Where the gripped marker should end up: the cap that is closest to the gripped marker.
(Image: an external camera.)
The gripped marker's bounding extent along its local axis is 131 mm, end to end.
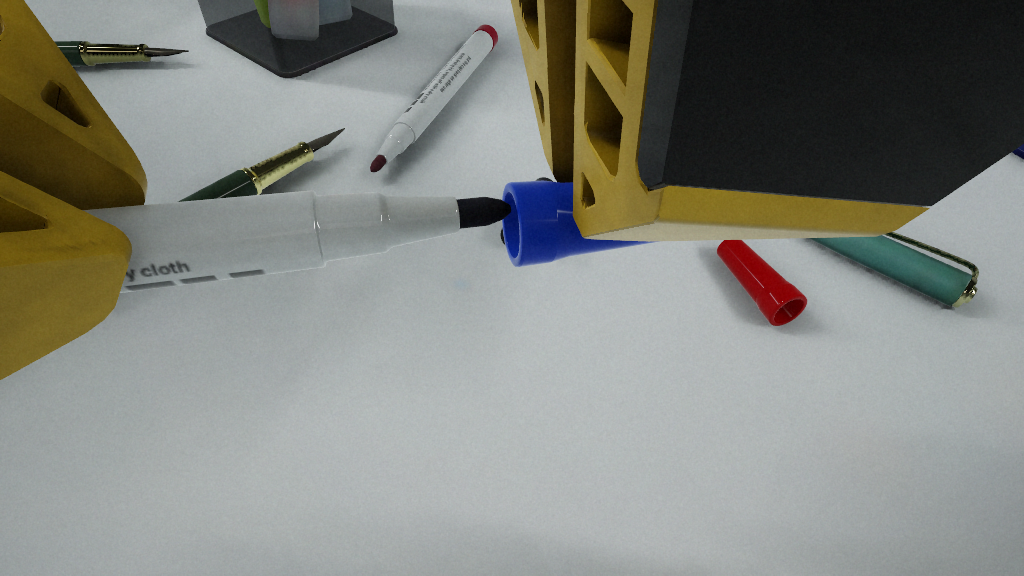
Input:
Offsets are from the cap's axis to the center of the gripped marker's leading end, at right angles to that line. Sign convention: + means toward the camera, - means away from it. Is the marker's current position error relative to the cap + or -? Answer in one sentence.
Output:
The error is +.
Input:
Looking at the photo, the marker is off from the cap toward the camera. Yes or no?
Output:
Yes
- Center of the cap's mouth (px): x=510, y=225
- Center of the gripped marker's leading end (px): x=510, y=208
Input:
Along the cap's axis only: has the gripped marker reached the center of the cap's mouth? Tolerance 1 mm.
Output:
Yes
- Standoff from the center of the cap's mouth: 0 mm
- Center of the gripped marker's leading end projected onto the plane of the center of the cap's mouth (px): x=513, y=208
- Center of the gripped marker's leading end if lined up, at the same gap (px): x=507, y=225
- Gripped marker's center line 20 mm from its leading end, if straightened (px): x=381, y=220
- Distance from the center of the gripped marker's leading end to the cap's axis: 4 mm
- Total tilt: 1°
